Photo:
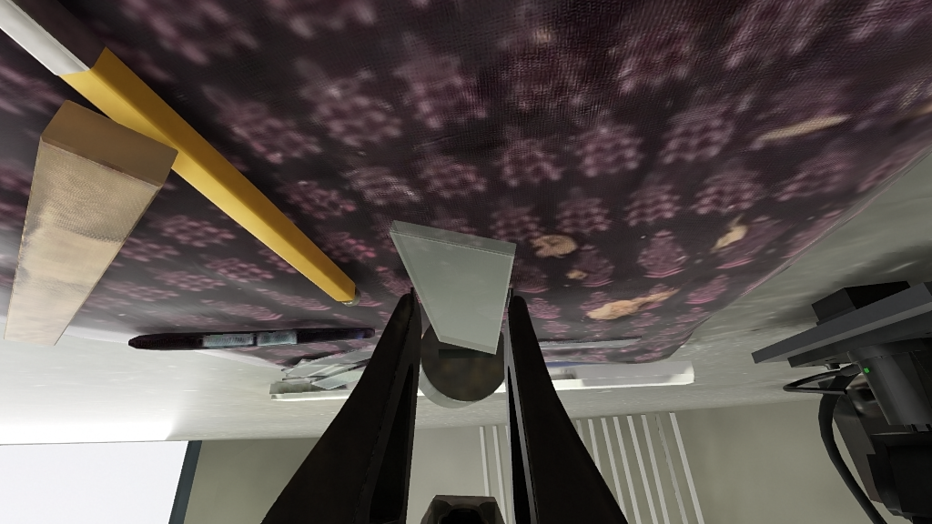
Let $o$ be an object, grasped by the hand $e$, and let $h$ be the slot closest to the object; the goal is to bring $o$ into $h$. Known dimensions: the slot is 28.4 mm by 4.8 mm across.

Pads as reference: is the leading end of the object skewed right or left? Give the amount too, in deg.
0°
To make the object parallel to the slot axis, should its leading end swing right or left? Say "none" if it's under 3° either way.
Left
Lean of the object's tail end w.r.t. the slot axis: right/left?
Left
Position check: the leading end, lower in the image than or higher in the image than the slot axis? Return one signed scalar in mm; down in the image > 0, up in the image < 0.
0.4
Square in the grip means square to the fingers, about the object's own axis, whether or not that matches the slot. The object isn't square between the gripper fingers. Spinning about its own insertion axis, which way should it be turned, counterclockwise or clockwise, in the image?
counterclockwise
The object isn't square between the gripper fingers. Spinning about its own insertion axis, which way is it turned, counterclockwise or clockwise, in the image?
clockwise
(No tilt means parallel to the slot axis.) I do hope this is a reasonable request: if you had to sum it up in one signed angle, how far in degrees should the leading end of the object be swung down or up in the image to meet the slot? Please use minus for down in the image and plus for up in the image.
-2°
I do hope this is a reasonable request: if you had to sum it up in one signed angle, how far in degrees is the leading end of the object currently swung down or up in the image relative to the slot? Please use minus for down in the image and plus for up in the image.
+2°
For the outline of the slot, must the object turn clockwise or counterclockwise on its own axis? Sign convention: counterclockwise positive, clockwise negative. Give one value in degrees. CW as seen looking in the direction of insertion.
17
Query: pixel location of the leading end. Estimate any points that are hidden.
[467, 344]
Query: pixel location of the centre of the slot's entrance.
[465, 353]
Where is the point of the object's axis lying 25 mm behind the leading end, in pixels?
[465, 331]
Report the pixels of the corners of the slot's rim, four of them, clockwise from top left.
[438, 349], [492, 348], [492, 357], [438, 358]
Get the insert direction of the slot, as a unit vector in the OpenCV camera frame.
[-0.22, 0.44, 0.87]
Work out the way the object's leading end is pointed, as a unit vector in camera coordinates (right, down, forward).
[0.04, 0.42, 0.91]
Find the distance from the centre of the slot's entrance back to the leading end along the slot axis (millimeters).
19.6
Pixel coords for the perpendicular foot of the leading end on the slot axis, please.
[475, 344]
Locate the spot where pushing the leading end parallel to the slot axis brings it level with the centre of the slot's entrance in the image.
[459, 353]
